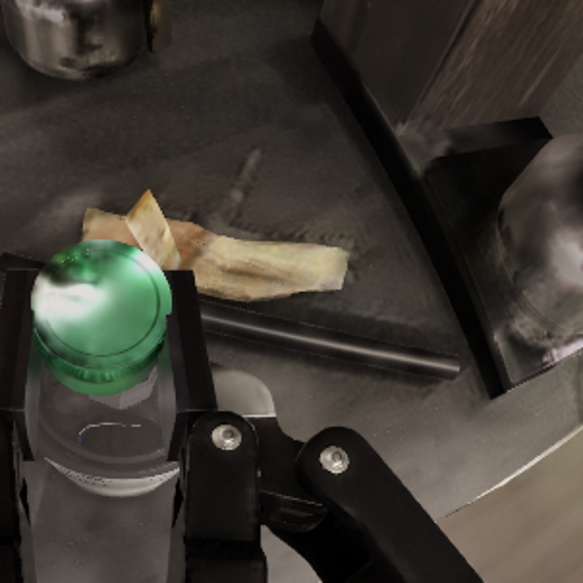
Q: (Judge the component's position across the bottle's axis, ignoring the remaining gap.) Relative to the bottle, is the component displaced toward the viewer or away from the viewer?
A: Toward the viewer

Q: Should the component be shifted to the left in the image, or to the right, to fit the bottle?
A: It should be shifted to the right.
